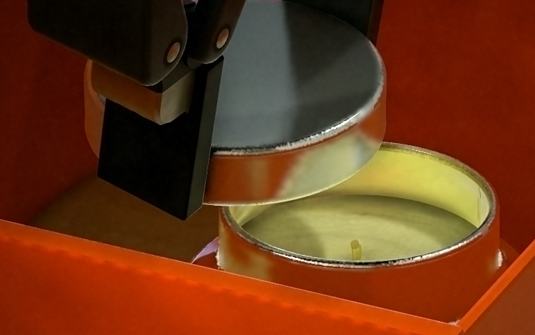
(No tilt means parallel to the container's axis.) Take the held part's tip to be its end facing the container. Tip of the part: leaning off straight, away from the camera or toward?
Away

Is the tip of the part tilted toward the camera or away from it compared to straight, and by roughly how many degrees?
Away from the camera, 7.6°

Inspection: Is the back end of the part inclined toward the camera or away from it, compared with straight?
The back end is inclined 7.6° toward the camera.

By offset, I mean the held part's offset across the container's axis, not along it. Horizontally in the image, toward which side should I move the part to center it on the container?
The right.

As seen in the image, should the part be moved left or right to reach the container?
Right

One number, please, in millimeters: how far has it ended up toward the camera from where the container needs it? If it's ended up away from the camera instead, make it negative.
-14.4 mm
